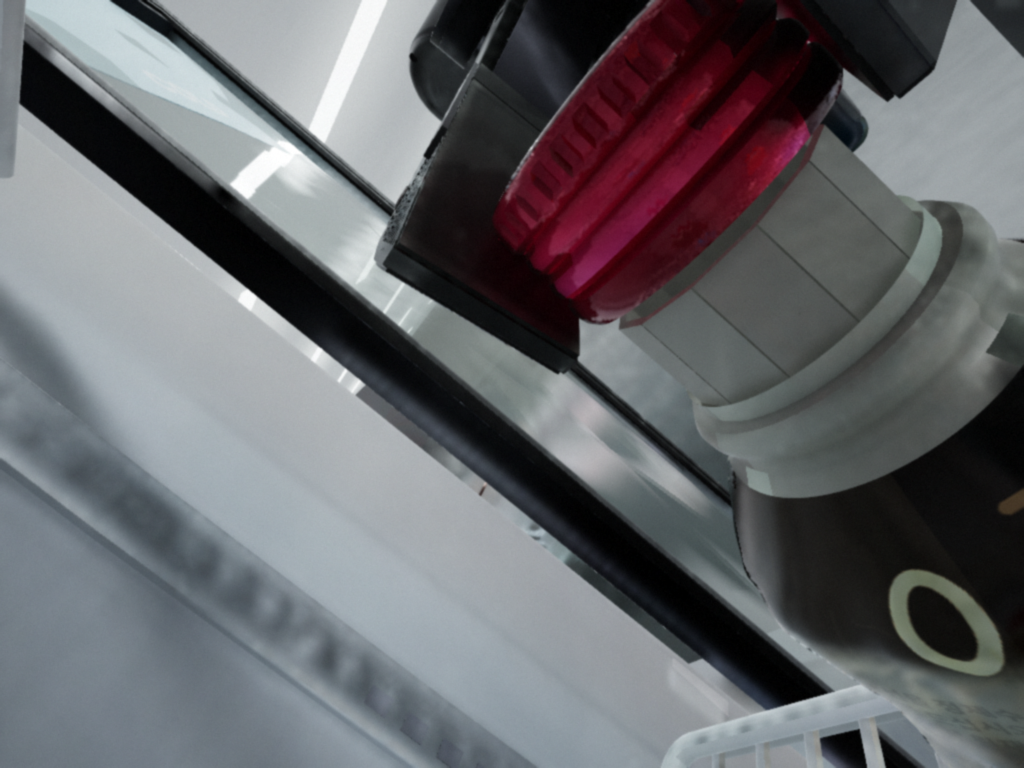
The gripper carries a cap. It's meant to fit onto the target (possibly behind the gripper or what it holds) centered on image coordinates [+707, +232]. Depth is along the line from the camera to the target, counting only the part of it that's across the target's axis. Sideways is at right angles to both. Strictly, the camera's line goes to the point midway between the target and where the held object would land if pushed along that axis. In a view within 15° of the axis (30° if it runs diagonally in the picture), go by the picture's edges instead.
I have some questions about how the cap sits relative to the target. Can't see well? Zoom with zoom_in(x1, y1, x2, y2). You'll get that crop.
zoom_in(420, 0, 980, 560)
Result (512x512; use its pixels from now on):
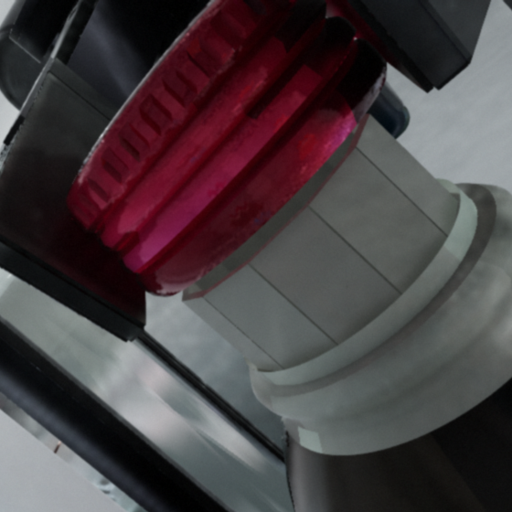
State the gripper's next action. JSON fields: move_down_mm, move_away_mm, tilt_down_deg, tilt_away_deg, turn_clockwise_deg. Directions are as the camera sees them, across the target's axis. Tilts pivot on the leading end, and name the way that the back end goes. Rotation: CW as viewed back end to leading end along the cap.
{"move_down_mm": 1.1, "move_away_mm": 3.8, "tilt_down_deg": 1, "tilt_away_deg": -1, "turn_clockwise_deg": 0}
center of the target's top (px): [262, 212]
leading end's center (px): [258, 196]
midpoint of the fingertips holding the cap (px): [171, 171]
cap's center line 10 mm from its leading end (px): [204, 143]
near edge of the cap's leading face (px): [280, 213]
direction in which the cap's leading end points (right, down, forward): [0.74, 0.66, 0.10]
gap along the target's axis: 3 mm
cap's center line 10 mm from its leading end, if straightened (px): [203, 144]
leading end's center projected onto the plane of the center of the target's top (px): [272, 209]
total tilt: 1.7°
